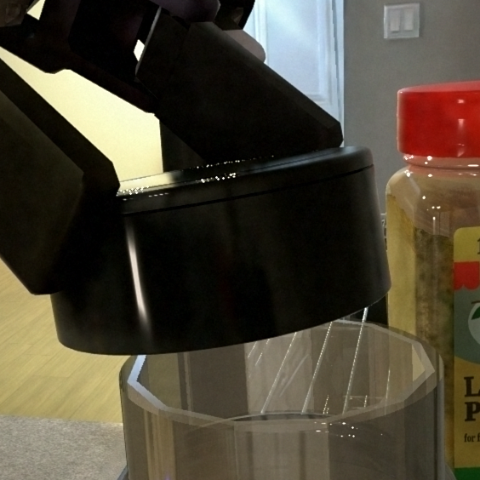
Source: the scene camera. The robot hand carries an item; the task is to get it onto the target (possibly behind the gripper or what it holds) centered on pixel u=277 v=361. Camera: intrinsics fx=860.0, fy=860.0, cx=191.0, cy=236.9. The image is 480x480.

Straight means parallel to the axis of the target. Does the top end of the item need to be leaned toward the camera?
Yes
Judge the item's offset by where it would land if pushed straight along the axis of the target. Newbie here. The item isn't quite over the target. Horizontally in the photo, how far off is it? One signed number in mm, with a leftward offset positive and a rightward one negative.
+8 mm
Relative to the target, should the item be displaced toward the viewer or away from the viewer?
Toward the viewer
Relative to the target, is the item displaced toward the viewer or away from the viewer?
Away from the viewer
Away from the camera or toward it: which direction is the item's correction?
Toward the camera.
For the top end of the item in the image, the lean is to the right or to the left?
left
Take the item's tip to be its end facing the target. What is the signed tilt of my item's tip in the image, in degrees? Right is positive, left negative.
6°
